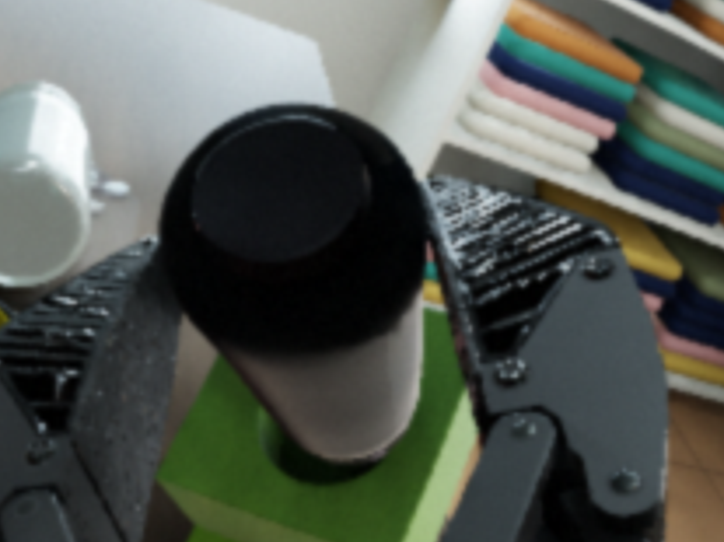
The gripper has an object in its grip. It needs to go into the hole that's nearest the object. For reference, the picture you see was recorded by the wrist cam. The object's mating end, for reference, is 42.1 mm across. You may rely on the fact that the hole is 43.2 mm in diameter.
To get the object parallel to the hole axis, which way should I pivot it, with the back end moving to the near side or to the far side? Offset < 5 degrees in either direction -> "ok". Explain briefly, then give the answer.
Leading end at (349, 403)
50 mm back along its center line: (330, 346)
If it were straight, that would be at (318, 313)
The difference has a component of 33.2 px to the near side
At about 3.48 px/mm, that's 33.2 / 3.48 = 9.5 mm
Its back end leans asin(9.5 / 50) = 11° that way, so its leading end points to the far side
Answer: Far side
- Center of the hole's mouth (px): (329, 416)
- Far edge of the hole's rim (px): (307, 357)
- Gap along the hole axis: 5.0 mm
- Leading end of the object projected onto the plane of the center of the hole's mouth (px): (352, 410)
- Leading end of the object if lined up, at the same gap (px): (326, 409)
